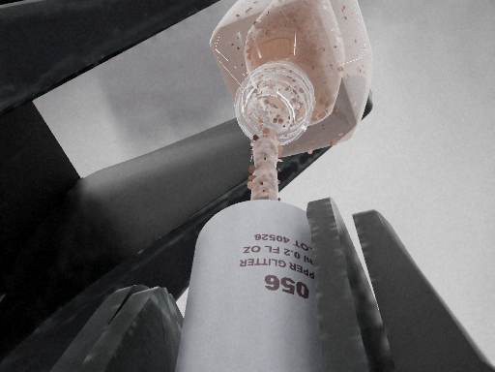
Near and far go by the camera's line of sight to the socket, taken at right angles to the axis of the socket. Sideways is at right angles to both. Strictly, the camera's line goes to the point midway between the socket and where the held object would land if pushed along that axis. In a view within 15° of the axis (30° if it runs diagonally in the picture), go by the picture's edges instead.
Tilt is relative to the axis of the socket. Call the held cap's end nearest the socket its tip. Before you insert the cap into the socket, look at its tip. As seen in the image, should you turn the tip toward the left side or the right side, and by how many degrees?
The right side, 11 degrees
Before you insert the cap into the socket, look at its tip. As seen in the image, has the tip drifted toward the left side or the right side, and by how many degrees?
The left side, 11 degrees
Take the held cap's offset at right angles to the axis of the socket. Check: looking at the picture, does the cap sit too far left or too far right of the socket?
Too far right
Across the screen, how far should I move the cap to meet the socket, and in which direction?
0.8 mm to the left
